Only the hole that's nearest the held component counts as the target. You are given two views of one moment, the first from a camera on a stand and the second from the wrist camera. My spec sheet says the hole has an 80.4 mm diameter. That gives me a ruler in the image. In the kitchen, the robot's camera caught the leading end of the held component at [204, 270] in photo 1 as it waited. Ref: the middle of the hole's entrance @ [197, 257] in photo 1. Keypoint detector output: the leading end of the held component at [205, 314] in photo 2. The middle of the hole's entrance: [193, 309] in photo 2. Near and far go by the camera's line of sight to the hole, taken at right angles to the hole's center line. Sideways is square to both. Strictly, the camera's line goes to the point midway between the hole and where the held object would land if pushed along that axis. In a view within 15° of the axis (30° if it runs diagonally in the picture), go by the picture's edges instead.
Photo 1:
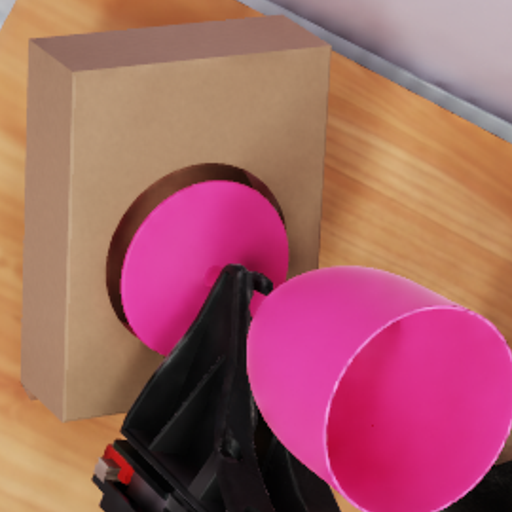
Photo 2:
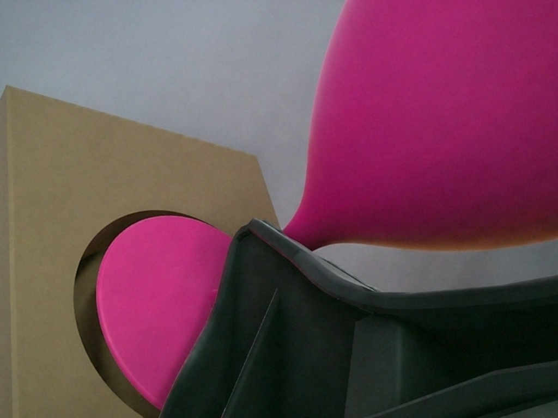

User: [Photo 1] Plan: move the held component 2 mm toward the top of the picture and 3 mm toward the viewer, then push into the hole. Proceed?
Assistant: Not yet. Tilt the held component's tail end 3° toward the bottom of the picture, pivoting on its leading end. Then make that move, and guide it straight in.
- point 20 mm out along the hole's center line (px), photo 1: [219, 275]
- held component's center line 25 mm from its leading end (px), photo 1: [234, 289]
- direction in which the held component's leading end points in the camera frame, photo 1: [-0.53, -0.31, 0.79]
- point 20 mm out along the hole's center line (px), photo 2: [226, 281]
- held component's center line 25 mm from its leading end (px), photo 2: [252, 276]
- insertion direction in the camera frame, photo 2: [-0.61, 0.55, 0.57]
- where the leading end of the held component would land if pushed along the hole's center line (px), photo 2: [198, 320]
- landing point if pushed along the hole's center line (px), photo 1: [199, 266]
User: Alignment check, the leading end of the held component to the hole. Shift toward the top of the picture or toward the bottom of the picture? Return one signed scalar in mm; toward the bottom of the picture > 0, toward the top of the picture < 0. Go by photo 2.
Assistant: -4
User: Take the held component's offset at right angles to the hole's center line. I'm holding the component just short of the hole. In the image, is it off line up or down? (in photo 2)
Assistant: down
